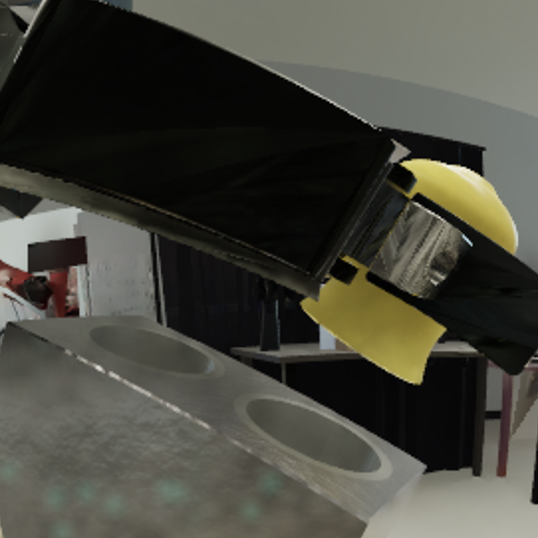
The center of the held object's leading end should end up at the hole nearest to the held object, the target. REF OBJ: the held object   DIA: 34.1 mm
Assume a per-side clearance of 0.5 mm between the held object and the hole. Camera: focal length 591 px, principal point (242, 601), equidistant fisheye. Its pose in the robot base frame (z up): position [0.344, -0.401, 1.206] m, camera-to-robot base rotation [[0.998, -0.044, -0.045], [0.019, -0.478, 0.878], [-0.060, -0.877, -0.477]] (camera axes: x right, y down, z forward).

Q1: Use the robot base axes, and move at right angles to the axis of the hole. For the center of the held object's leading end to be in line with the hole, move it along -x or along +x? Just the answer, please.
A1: -x

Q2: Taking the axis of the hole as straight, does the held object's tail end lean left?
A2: No

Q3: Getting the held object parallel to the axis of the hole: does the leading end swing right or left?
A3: Right

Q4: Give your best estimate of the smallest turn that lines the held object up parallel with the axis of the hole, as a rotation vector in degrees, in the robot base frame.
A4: [-2, -9, 0]

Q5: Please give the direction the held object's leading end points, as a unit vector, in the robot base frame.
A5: [-0.54, 0.18, -0.82]

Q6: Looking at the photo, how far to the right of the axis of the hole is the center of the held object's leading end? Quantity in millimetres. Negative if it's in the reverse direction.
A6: 0.9

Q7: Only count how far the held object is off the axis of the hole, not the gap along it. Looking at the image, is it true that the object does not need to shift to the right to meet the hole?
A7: Yes

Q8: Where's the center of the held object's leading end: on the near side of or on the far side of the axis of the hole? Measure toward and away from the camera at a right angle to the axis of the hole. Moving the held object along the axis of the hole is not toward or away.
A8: Far side

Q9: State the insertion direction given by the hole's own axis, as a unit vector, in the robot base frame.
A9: [-0.40, 0.14, -0.90]
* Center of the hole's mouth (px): (314, 433)
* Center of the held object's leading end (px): (360, 342)
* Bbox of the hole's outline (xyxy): [245, 399, 381, 472]
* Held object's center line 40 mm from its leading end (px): (455, 208)
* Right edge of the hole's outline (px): (381, 464)
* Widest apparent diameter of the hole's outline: 147 px
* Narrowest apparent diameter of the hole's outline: 44 px
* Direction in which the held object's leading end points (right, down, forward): [-0.49, 0.66, 0.57]
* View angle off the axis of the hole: 73°
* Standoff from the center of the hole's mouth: 23.8 mm
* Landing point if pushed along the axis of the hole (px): (321, 427)
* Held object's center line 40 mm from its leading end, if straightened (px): (430, 194)
